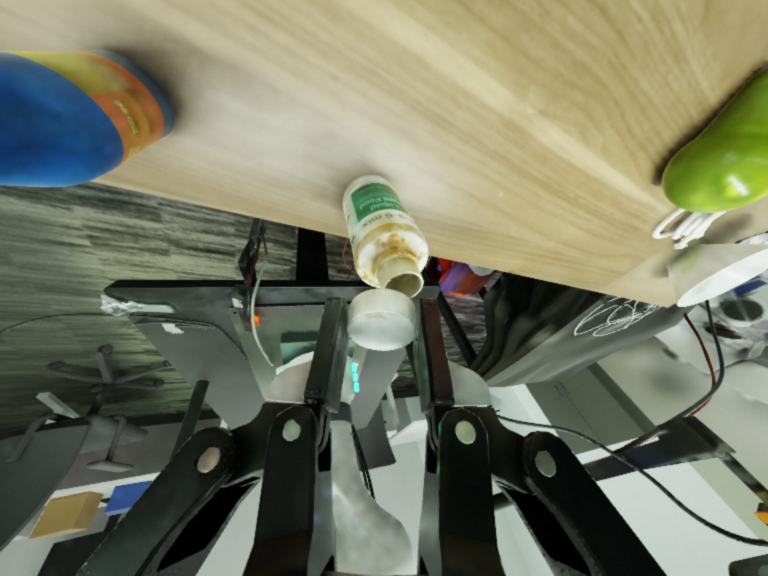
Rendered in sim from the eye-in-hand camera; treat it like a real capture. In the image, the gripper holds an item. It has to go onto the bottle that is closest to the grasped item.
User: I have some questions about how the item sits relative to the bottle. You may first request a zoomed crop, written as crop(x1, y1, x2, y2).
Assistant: crop(260, 180, 450, 370)
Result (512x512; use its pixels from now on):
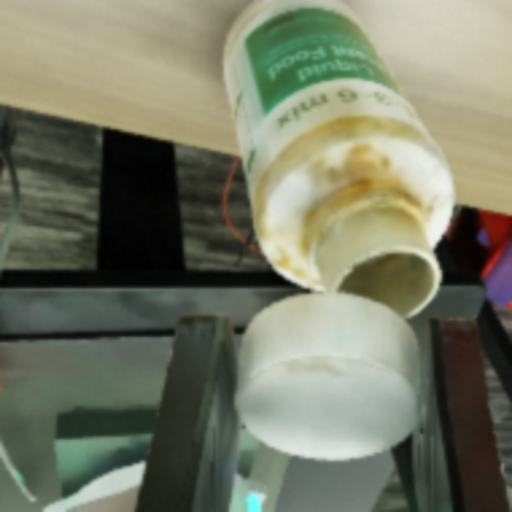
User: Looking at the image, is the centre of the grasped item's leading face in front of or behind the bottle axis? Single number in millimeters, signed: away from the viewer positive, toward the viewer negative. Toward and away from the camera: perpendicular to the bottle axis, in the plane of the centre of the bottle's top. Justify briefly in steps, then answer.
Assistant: Leading end at [330, 351], bottle at [386, 290]
Gap along the axis ≈ 17.1 mm
Pushed straight on, it lands at [307, 275]
Its miss has a component of 40.7 px toward the viewer
Scale that way ≈ 3.75 px/mm
Offset = 40.7 / 3.75 = 10.9 mm
So: -10.9
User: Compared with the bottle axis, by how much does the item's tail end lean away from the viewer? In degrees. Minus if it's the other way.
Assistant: -5
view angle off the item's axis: 51°
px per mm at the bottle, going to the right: 5.4
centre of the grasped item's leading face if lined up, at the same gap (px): [415, 363]
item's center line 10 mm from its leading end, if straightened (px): [345, 406]
